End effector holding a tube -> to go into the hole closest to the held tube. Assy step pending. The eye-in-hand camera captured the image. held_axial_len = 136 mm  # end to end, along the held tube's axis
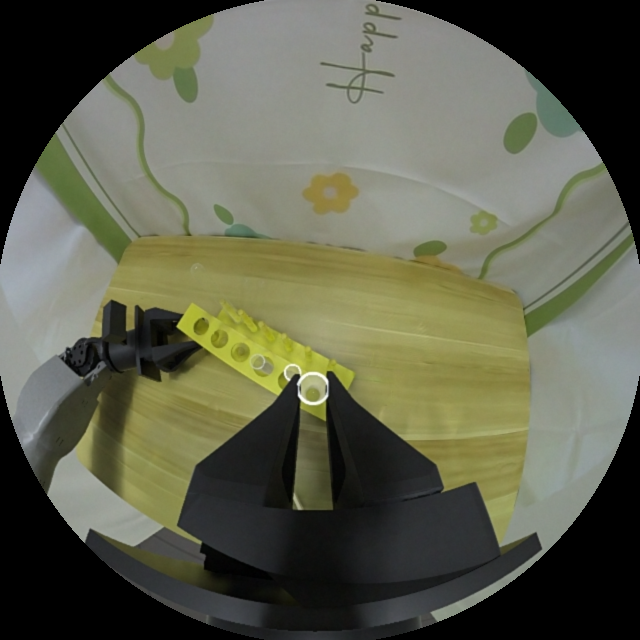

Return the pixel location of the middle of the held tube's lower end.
[312, 395]

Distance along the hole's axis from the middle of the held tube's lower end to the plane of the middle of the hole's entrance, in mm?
Unclear from nearly end-on: about 0 to 19 mm. A look from the side would settle it.

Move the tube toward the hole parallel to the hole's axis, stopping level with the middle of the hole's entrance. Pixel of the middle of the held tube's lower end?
[312, 395]

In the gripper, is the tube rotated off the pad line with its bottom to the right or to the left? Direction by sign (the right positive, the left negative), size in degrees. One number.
0
